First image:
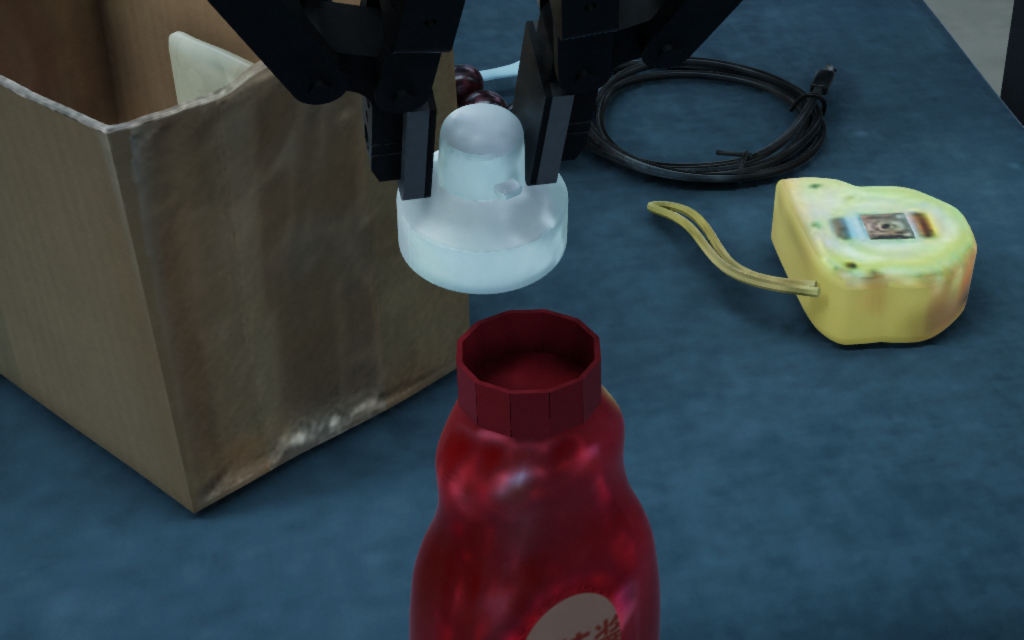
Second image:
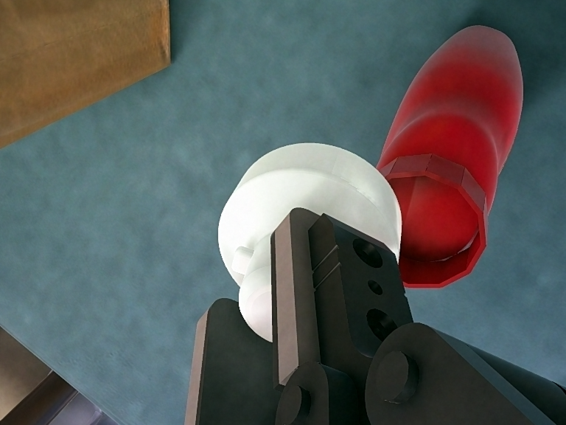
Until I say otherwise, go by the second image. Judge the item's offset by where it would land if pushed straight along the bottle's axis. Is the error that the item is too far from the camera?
No
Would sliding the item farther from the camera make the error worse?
No
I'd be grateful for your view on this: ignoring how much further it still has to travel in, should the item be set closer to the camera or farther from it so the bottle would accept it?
farther
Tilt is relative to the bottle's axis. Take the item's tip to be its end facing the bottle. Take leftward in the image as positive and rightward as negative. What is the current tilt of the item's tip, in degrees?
8°
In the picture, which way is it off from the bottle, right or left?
left
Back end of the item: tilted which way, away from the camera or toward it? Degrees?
Away from the camera, 2°
